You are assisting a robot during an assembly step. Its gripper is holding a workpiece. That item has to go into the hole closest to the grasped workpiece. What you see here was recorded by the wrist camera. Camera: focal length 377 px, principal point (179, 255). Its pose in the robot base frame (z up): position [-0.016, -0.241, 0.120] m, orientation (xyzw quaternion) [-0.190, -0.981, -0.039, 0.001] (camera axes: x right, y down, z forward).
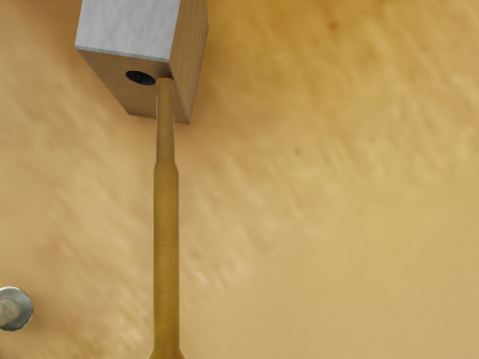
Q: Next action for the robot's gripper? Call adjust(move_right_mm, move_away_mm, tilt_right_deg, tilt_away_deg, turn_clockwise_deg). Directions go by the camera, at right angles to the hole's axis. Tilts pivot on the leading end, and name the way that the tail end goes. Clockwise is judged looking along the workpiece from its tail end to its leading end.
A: adjust(-5.3, 4.3, -12, -5, 0)
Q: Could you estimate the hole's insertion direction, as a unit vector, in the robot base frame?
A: [-0.55, -0.84, 0.00]
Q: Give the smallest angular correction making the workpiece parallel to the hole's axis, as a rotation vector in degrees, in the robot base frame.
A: [5, -3, -11]
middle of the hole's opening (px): (140, 78)
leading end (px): (165, 80)
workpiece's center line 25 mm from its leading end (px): (165, 197)
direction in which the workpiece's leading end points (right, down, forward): [0.00, -0.98, -0.18]
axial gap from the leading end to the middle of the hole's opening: 0.07 cm
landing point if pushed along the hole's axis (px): (165, 77)
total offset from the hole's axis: 0.68 cm
